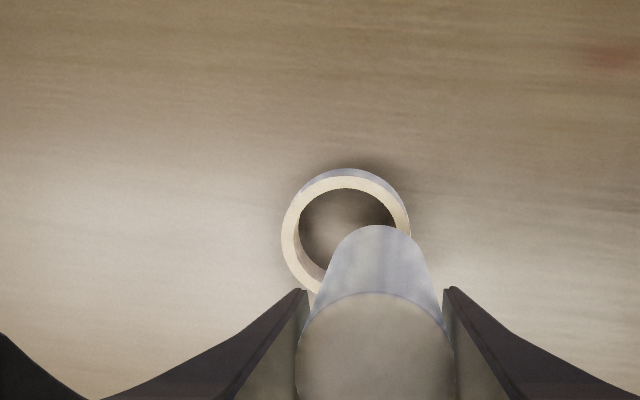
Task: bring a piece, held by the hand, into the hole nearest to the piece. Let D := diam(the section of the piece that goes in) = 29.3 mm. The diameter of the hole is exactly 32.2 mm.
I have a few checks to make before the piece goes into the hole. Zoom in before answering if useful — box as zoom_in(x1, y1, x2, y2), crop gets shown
zoom_in(210, 90, 520, 400)
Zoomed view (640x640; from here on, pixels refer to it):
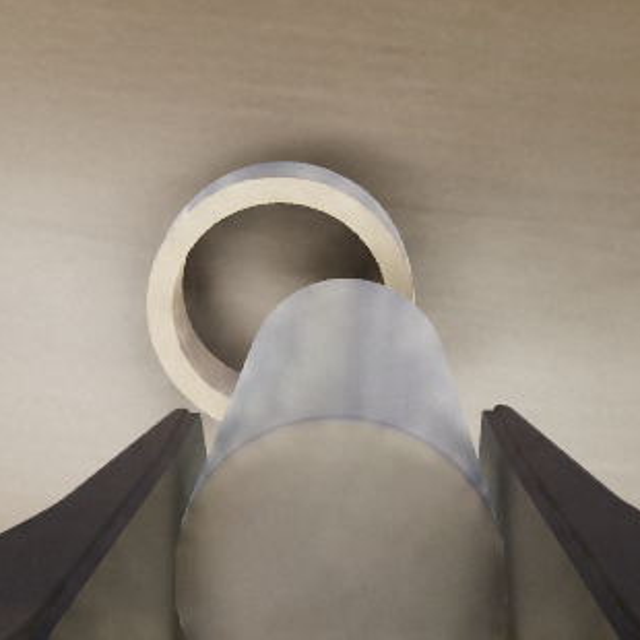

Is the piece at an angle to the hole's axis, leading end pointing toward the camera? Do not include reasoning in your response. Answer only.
No

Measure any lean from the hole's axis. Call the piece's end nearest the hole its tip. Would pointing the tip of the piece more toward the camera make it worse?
No

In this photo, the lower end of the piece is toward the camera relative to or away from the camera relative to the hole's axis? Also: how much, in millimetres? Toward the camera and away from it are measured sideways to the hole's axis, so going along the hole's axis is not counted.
8.0 mm away

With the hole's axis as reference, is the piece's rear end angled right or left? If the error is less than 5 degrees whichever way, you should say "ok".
ok

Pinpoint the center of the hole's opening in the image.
x=279, y=308

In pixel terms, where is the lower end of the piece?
x=347, y=375

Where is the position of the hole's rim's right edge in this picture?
x=388, y=314

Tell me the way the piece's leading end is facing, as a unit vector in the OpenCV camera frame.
[0.09, -0.11, 0.99]

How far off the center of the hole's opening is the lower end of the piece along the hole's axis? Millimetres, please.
Can't tell exactly when looking along the axis: probably 0 to 19 mm. A side view would settle it.

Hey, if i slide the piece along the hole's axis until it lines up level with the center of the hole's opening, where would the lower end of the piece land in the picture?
x=346, y=363
